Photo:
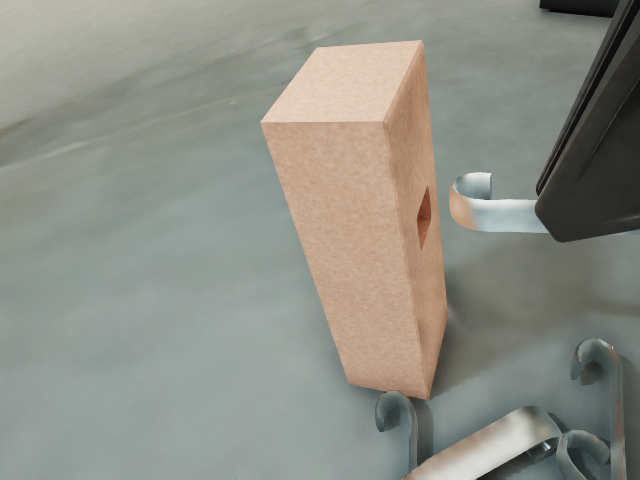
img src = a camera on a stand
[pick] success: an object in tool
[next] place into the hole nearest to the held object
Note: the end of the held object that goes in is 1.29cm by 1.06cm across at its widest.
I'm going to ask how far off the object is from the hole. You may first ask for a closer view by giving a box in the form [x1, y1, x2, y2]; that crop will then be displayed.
[400, 100, 590, 290]
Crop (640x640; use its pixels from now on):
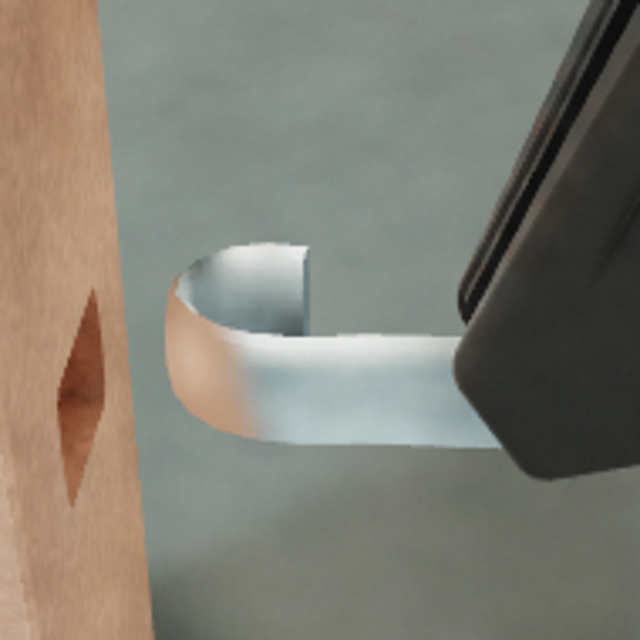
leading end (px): (168,336)
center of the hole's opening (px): (82,397)
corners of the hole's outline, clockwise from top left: (95,277), (107,394), (70,518), (54,400)
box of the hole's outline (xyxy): [54, 277, 107, 518]
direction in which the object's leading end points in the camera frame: [-0.92, -0.07, 0.39]
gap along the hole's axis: 6.2 mm
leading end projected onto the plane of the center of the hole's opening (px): (89,332)

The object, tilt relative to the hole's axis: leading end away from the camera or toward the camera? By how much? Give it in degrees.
1° toward

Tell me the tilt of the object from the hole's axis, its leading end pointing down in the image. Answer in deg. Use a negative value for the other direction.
1

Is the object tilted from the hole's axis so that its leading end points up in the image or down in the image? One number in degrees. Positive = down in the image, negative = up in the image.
1

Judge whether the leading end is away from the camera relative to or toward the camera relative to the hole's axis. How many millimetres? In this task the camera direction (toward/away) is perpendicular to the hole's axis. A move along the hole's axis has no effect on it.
0.7 mm away
